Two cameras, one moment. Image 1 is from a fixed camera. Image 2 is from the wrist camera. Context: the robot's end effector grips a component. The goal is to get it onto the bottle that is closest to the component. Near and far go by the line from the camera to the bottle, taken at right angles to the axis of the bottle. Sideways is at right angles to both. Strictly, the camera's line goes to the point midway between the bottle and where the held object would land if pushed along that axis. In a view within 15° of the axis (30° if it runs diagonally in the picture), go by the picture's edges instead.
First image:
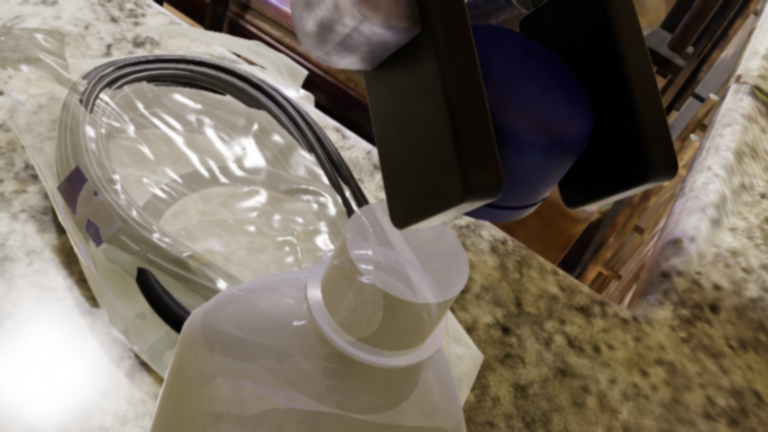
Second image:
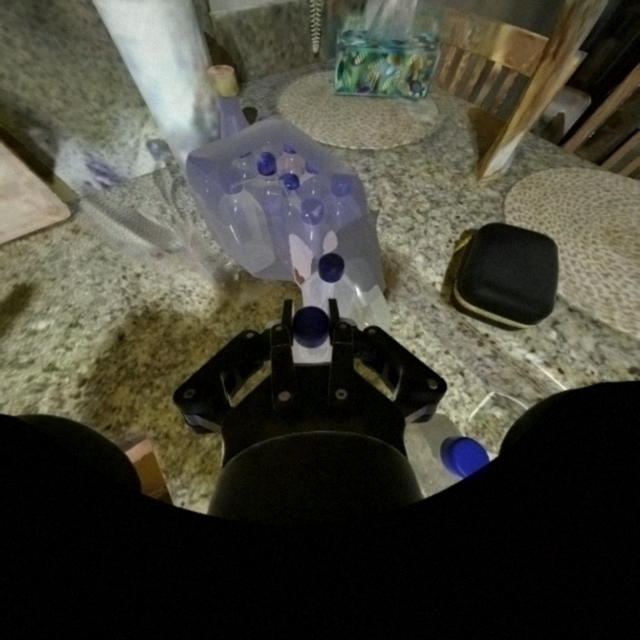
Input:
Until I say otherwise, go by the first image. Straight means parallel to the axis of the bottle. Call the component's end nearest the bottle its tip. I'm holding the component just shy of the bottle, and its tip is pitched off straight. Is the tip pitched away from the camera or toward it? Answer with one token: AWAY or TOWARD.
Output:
AWAY
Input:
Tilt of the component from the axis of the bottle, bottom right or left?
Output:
left
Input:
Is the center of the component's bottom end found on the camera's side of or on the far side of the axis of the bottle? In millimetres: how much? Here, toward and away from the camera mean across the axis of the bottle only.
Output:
far side, 1.7 mm
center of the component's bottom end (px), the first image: (467, 154)
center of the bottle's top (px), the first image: (408, 249)
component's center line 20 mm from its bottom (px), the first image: (521, 71)
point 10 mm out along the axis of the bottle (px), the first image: (427, 214)
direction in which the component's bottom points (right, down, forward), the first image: [-0.36, 0.62, 0.69]
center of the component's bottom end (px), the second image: (311, 331)
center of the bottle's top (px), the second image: (313, 341)
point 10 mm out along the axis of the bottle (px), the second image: (313, 338)
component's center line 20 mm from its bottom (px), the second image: (310, 320)
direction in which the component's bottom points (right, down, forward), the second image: [-0.01, 0.50, 0.87]
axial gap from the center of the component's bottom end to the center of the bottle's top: 25.3 mm
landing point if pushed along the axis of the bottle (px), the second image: (311, 341)
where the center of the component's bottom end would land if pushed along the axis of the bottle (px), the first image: (417, 247)
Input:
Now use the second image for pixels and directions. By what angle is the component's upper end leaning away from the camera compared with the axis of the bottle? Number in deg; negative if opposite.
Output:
+4
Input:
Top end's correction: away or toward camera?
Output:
toward
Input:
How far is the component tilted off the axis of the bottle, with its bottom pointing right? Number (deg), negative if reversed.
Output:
0
